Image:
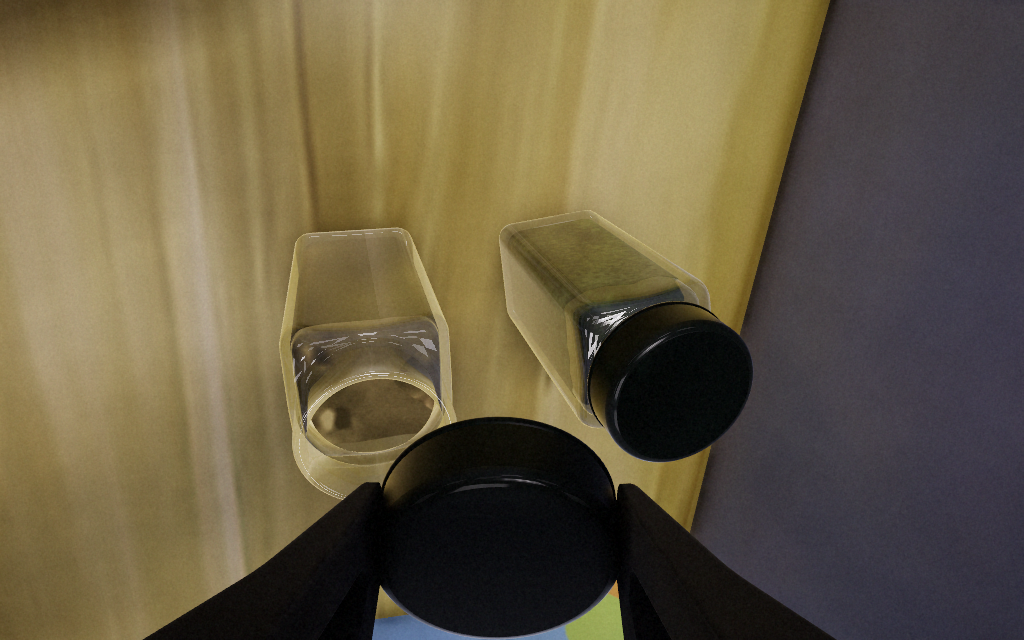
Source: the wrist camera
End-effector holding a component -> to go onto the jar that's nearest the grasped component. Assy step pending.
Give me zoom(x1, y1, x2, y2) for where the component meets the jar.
zoom(180, 150, 650, 620)
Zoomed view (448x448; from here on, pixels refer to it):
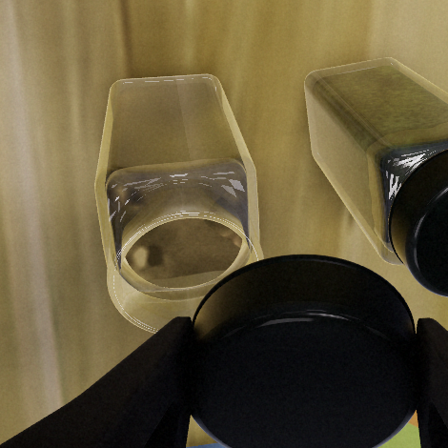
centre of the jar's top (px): (188, 277)
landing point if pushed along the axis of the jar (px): (269, 246)
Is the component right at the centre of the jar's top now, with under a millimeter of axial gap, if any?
no
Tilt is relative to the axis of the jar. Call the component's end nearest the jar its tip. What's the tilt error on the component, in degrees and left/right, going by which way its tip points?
15° right
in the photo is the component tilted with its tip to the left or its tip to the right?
right
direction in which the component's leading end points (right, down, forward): [-0.02, -0.51, 0.86]
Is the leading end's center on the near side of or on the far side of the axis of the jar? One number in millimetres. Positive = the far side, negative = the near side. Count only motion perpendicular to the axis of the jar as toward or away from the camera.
-2.7
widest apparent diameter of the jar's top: 161 px
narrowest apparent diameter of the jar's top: 129 px
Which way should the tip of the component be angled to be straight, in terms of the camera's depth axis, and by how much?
Away from the camera, 4°
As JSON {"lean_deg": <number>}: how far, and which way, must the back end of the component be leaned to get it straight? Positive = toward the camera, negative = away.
{"lean_deg": 4}
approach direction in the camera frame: [-0.26, -0.41, 0.87]
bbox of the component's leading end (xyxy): [191, 252, 414, 410]
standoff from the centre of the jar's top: 34.1 mm
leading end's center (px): (303, 339)
